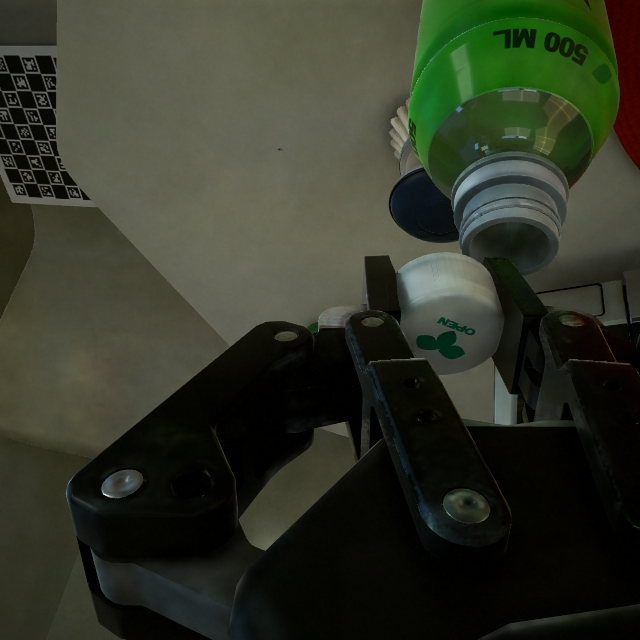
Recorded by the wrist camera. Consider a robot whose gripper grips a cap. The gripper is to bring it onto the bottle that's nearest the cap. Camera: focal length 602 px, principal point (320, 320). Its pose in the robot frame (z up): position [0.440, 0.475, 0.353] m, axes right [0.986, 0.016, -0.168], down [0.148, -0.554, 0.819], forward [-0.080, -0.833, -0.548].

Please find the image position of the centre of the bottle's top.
(509, 249)

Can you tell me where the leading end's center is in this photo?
(438, 294)

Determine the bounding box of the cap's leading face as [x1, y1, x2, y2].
[383, 249, 493, 334]

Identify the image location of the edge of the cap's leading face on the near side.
(434, 250)

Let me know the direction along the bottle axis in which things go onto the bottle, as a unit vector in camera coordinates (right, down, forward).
[0.17, -0.82, 0.55]

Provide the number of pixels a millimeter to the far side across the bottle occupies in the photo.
2.5

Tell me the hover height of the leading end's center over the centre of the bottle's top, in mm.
12.7 mm

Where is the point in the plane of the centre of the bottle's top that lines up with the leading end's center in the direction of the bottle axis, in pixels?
(440, 259)

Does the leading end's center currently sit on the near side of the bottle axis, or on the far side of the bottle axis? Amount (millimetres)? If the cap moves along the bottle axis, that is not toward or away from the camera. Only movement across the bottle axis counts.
far side, 4.3 mm

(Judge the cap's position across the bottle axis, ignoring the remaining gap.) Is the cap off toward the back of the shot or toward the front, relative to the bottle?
Toward the back

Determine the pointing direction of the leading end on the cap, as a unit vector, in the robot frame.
[-0.15, -0.25, -0.96]

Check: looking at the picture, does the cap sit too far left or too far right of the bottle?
Too far left

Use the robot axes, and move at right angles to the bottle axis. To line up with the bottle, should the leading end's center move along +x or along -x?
+x

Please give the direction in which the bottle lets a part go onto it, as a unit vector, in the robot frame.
[0.00, 0.00, -1.00]

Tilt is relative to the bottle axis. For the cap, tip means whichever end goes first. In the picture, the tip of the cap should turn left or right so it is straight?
right

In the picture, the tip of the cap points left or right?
left

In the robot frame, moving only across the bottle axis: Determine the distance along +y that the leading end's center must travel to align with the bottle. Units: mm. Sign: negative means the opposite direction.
+7.9

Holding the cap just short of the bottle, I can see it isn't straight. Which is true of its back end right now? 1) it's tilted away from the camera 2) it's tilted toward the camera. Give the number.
2

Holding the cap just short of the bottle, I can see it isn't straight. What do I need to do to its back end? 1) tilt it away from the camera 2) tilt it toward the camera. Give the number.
1
